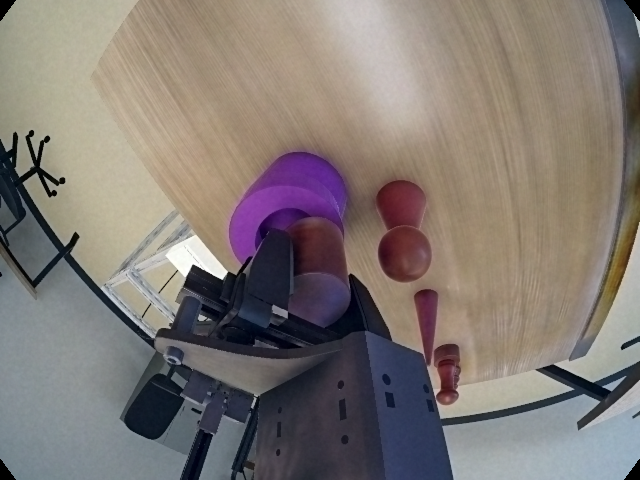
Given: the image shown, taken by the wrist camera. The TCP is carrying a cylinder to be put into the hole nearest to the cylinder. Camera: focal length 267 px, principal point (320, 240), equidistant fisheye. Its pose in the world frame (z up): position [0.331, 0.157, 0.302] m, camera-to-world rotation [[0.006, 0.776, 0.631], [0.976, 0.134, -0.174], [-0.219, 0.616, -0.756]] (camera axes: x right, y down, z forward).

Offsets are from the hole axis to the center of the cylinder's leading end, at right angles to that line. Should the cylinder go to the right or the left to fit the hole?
It should go to the left.
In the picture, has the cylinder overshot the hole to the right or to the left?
It has overshot to the right.
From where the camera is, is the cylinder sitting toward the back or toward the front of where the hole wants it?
front
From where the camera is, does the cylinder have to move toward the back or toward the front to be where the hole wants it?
back
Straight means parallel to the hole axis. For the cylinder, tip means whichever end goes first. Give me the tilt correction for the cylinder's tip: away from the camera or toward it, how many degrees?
Away from the camera, 6°
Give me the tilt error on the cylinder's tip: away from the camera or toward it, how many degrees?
Toward the camera, 6°
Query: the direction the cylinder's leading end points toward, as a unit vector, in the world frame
[0.04, -0.24, -0.97]
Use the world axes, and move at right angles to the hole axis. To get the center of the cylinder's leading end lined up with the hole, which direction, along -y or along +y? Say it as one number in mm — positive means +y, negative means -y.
-12.8
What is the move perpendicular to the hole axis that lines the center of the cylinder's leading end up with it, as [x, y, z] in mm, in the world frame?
[2.3, -12.8, 3.7]
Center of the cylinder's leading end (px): (308, 248)
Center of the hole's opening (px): (285, 240)
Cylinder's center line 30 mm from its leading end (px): (307, 290)
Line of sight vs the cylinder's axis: 39°
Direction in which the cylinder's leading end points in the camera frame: [-0.02, -0.60, 0.80]
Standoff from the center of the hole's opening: 13.1 mm
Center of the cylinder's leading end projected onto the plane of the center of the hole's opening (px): (308, 236)
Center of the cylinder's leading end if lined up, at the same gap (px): (284, 252)
